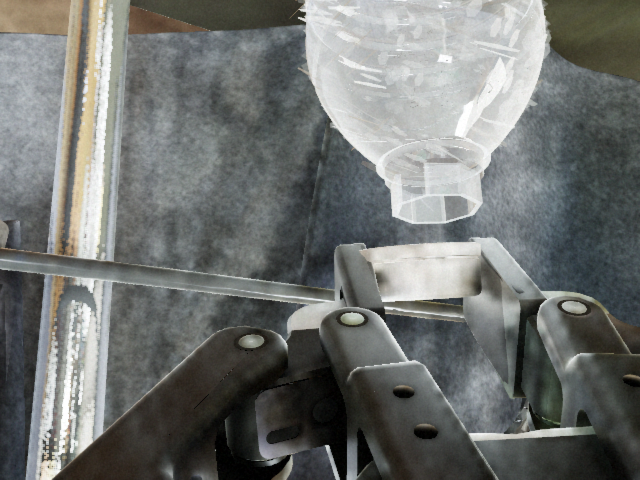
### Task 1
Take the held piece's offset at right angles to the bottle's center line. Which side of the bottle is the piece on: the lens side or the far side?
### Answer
the lens side
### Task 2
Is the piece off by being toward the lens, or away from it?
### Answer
Toward the lens, 12.8 mm.
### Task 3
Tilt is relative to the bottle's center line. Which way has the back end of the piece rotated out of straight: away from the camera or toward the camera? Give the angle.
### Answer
Away from the camera, 14°
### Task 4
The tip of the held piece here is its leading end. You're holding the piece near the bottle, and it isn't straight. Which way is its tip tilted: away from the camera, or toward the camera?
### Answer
toward
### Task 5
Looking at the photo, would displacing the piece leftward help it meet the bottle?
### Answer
No
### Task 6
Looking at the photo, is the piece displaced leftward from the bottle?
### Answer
Yes
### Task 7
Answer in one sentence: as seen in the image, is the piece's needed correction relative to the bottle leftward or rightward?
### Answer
Its needed correction is rightward.
